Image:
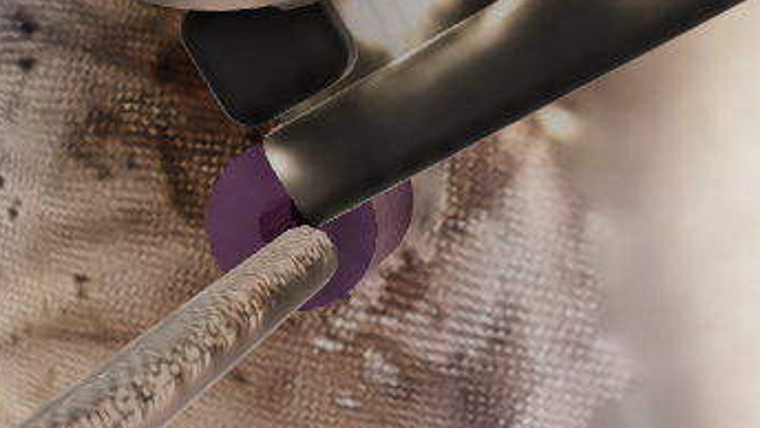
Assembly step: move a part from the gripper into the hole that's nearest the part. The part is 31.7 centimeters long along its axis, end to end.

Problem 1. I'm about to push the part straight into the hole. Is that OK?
No. Swing the part's tail end 3° up in the image, pivoting on its leading end. Shift the part 11 mm left and 1 mm up in the image. Then slide it straight in.
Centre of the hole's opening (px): (288, 226)
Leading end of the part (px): (309, 255)
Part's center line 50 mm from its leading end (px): (220, 326)
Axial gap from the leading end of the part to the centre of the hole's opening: 25 mm
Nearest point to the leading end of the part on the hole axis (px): (253, 247)
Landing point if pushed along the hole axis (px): (339, 232)
